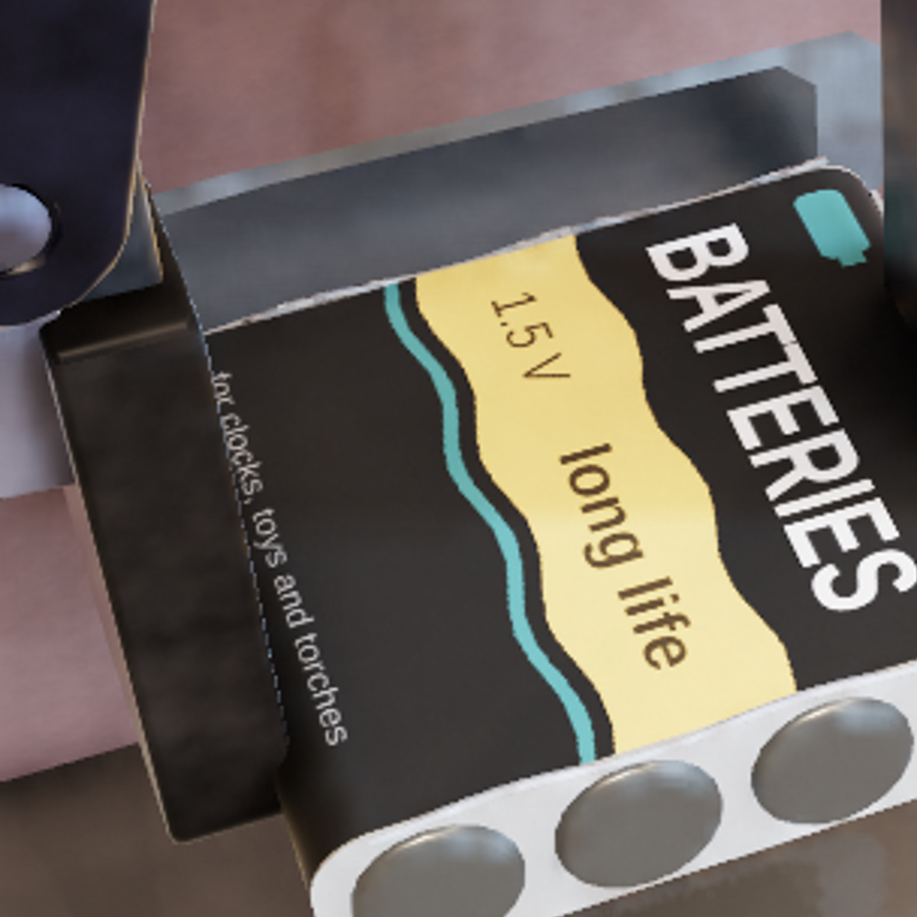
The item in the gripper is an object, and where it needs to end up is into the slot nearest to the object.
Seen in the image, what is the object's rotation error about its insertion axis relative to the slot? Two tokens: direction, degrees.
anticlockwise 4
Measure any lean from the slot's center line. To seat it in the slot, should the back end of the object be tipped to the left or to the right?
right
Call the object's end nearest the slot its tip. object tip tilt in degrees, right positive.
3
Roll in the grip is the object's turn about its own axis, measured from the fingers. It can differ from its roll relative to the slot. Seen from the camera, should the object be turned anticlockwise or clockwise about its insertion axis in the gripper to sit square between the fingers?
Clockwise
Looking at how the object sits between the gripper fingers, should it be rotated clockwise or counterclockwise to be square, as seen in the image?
Clockwise
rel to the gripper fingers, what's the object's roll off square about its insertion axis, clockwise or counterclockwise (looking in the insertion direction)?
counterclockwise
